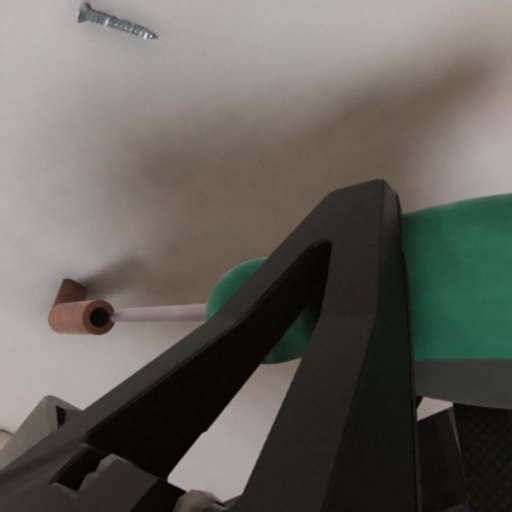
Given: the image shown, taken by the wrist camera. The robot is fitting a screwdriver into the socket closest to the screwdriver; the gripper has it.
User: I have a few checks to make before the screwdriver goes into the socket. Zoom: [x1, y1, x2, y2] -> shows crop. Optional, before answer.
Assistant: [50, 260, 150, 360]
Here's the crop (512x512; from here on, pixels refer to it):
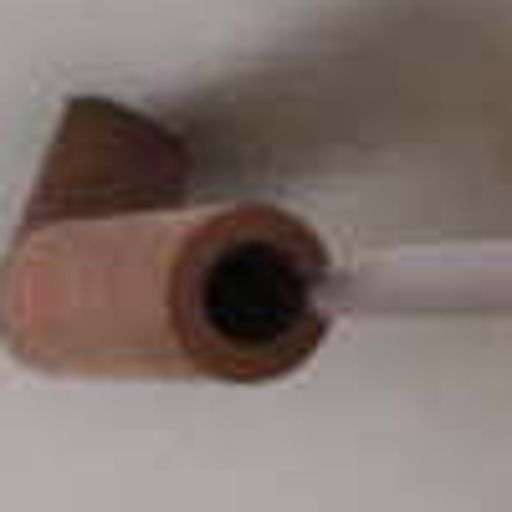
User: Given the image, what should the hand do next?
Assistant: Shift the screwdriver 2 mm away from the viewer. Then push it straight in.
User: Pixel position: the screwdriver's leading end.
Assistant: [307, 286]
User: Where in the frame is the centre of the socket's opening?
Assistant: [253, 294]
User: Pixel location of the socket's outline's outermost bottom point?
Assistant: [253, 346]
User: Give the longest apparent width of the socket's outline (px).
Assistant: 104 px
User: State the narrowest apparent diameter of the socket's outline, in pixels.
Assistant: 95 px
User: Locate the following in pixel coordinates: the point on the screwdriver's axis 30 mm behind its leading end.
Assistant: [502, 277]
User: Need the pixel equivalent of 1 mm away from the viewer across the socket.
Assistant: 12.2
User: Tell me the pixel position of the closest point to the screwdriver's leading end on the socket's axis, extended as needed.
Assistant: [331, 291]
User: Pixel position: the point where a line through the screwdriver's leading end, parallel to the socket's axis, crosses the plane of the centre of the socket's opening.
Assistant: [230, 289]
